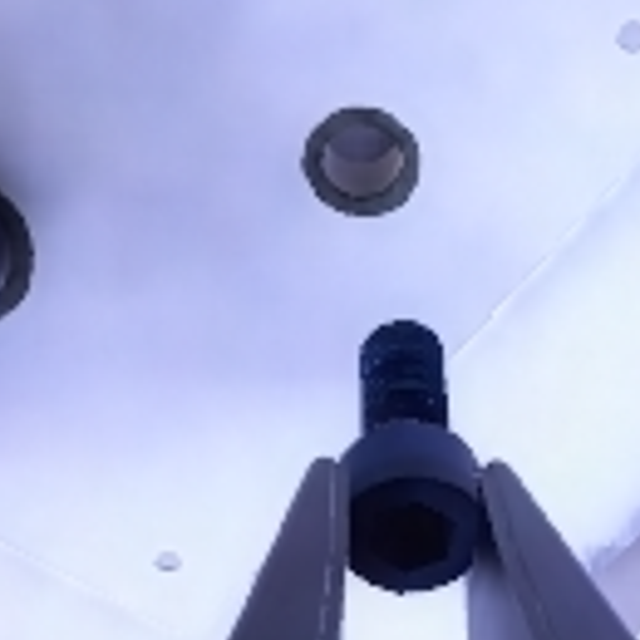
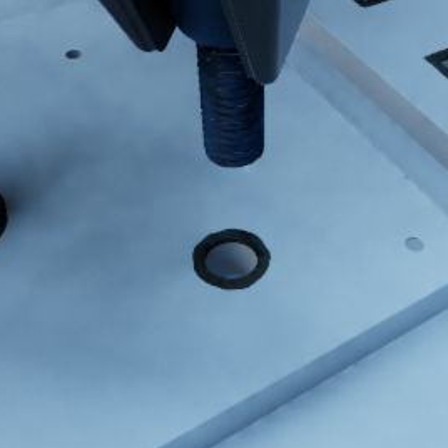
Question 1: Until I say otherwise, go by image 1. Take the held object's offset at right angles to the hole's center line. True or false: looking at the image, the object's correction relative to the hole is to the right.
False
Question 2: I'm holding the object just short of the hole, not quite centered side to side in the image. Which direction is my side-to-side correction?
Leftward.
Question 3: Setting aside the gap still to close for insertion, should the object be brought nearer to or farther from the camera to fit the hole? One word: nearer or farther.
nearer
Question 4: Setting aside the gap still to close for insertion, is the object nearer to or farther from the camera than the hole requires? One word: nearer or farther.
farther
